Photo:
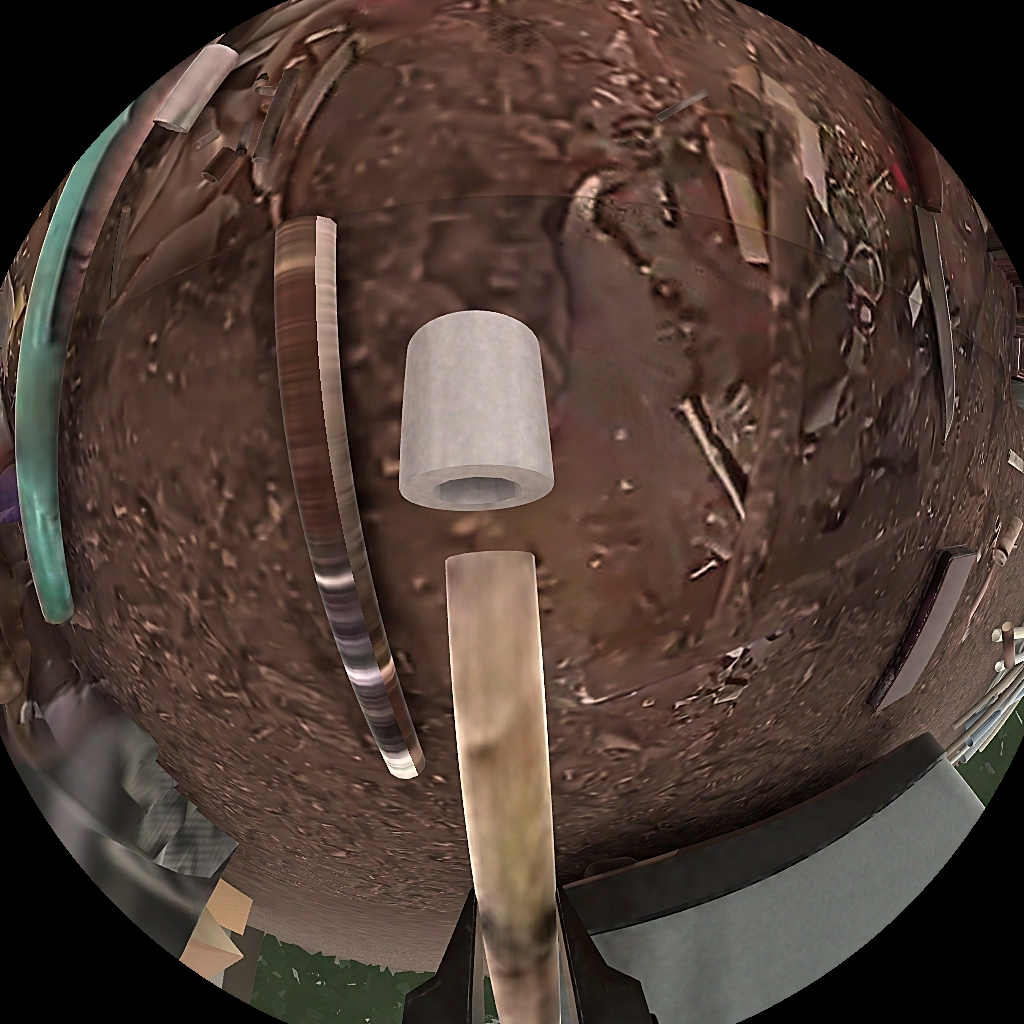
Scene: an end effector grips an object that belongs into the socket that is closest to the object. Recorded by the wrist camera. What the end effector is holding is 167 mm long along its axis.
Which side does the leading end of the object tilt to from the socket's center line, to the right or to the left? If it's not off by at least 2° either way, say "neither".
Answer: neither
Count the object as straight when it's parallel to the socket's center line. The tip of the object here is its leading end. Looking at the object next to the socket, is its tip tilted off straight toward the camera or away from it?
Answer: Its tip is tilted off away from the camera.
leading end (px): (490, 558)
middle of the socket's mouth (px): (476, 492)
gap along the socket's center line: 14.3 mm
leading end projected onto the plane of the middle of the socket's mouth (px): (486, 492)
